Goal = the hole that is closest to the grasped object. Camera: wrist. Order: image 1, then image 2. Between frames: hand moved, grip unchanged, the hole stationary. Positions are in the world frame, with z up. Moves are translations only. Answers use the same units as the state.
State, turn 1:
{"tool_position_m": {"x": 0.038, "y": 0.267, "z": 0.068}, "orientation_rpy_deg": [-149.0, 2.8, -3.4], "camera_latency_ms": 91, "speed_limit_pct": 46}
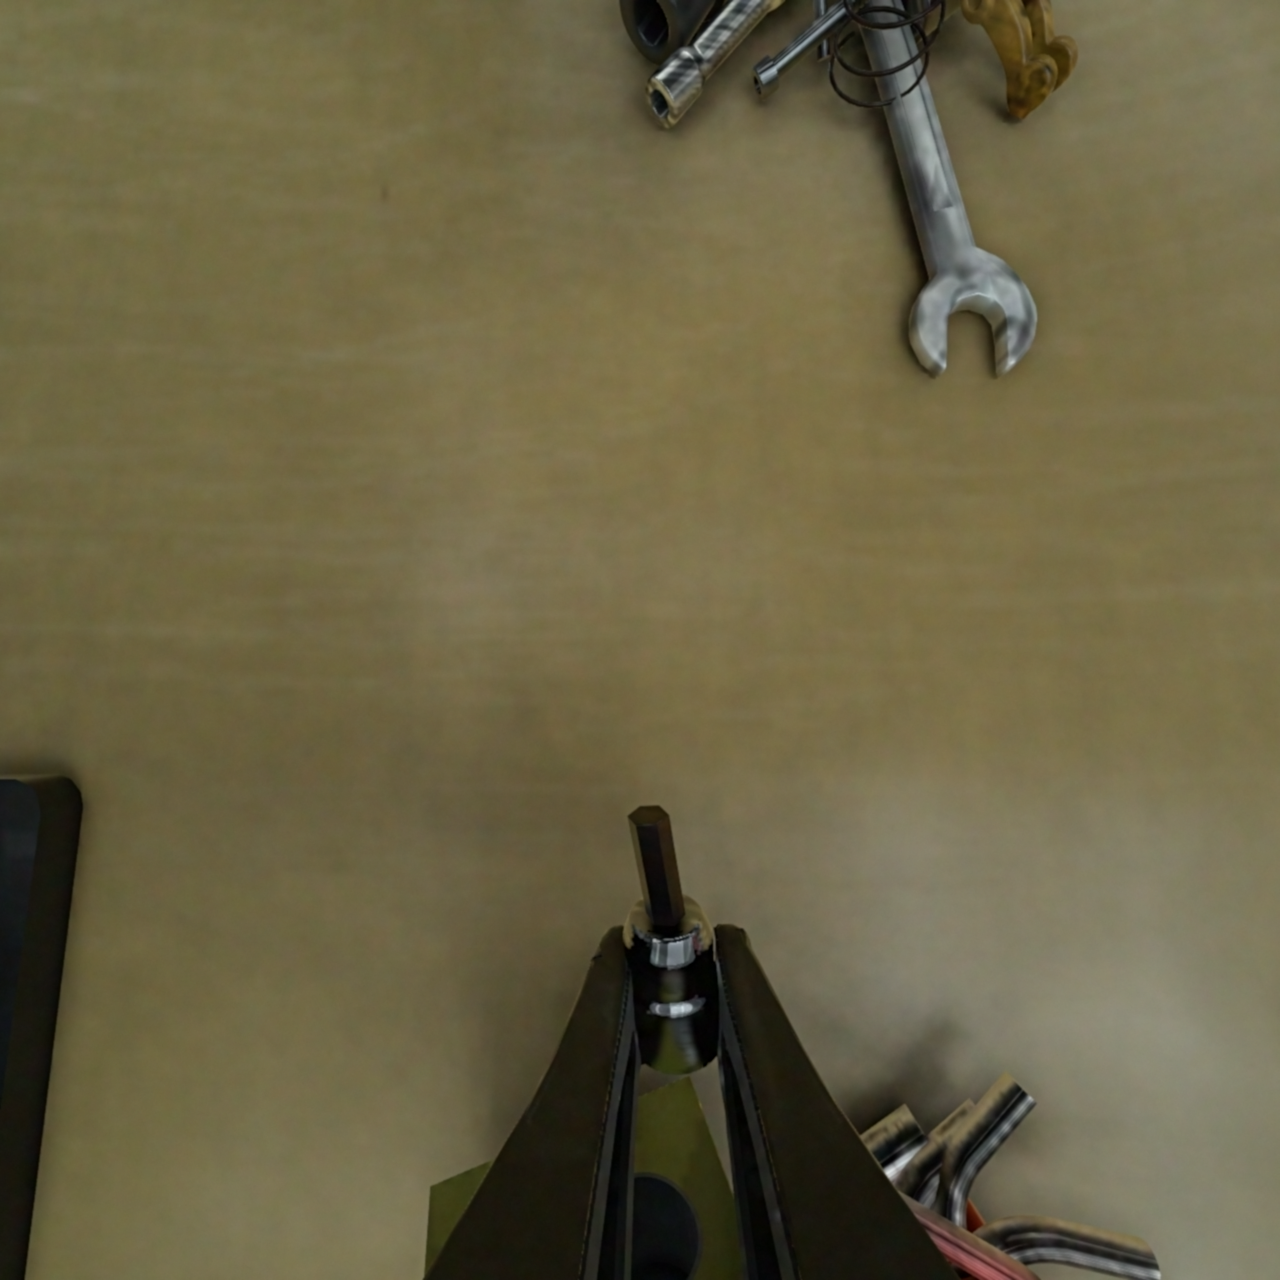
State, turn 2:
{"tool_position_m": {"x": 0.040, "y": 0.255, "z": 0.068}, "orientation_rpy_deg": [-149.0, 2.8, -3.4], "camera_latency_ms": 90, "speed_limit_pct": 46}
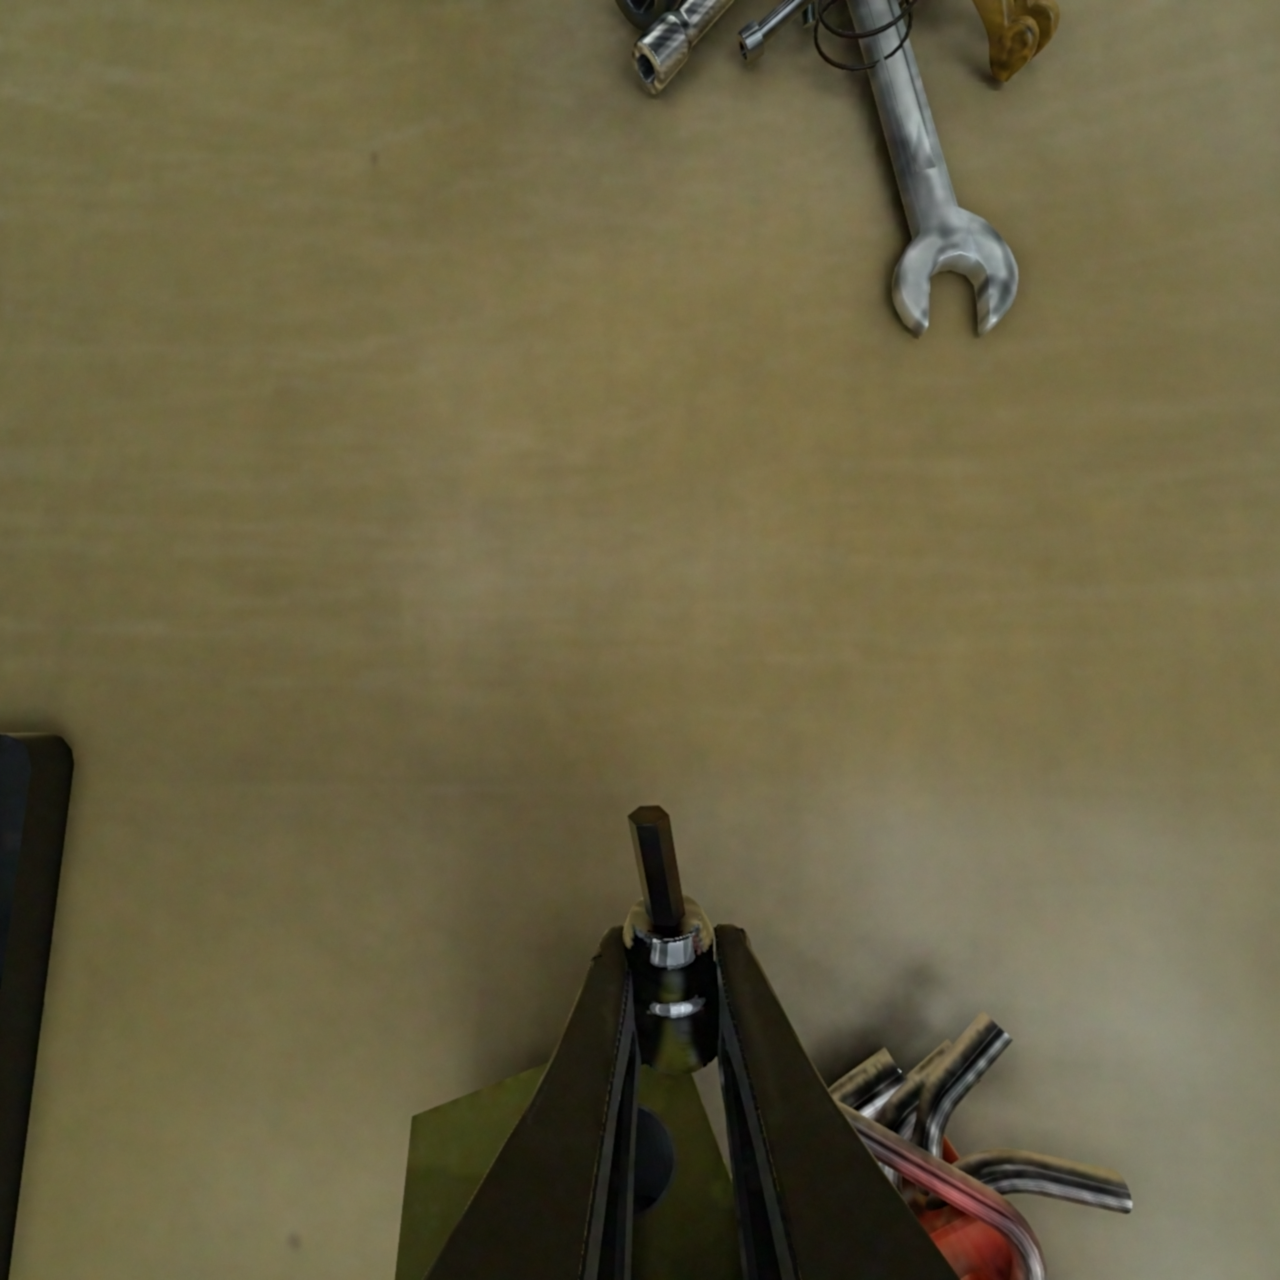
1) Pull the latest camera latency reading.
90 ms
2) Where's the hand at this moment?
{"x": 0.040, "y": 0.255, "z": 0.068}
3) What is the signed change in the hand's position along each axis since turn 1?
{"x": 0.002, "y": -0.012, "z": 0.000}
